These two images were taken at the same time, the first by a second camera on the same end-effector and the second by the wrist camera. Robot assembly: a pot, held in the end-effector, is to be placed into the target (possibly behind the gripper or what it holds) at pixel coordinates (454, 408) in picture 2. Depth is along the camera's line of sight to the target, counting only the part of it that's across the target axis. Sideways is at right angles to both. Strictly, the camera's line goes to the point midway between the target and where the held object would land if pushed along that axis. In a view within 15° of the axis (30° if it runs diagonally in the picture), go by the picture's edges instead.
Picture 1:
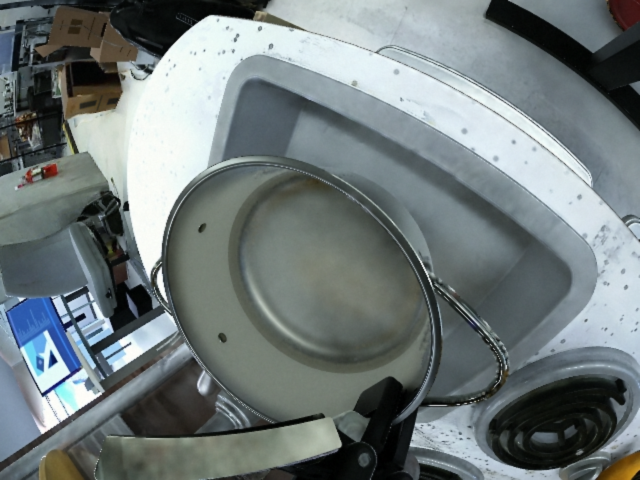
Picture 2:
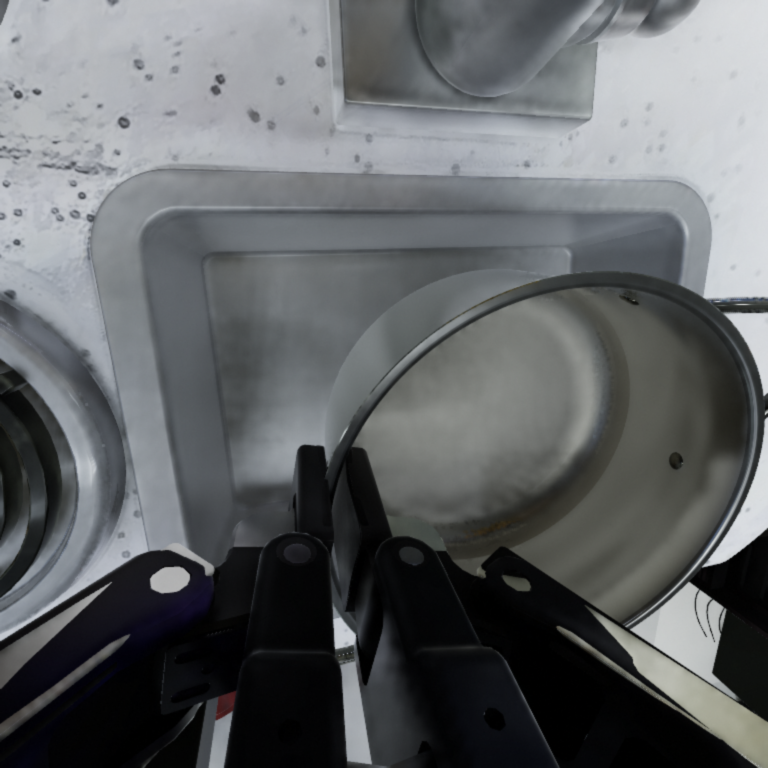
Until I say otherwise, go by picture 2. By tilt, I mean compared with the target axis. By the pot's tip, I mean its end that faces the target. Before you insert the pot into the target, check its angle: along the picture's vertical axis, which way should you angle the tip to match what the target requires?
Down
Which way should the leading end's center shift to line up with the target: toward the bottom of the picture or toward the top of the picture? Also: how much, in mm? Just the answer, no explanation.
0.1 mm down
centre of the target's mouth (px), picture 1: (339, 266)
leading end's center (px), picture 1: (326, 273)
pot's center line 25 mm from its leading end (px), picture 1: (306, 292)
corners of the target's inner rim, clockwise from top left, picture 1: (243, 71), (582, 278), (411, 417), (204, 253)
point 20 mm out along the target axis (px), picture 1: (322, 281)
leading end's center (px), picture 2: (470, 416)
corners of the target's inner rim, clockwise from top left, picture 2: (133, 210), (692, 212), (649, 528), (200, 617)
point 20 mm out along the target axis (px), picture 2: (474, 423)
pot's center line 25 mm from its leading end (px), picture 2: (496, 447)
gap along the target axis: 12.3 mm
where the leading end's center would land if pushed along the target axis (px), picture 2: (458, 407)
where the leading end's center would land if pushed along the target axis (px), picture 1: (336, 264)
